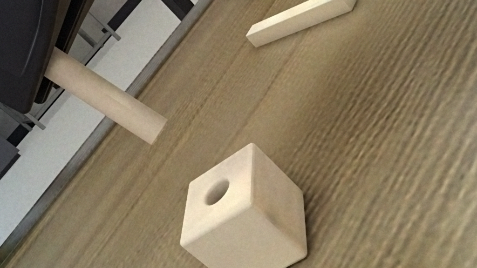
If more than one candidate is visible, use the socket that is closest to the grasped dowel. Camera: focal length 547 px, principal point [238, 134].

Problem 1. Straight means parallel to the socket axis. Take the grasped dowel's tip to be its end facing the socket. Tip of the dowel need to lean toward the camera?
No
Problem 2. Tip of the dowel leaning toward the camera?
Yes
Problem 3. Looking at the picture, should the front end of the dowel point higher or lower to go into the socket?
lower
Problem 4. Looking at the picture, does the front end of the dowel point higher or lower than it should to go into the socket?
higher
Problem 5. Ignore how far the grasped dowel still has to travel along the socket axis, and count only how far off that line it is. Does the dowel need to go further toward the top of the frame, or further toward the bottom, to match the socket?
Further toward the bottom
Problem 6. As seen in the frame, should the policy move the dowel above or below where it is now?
Below
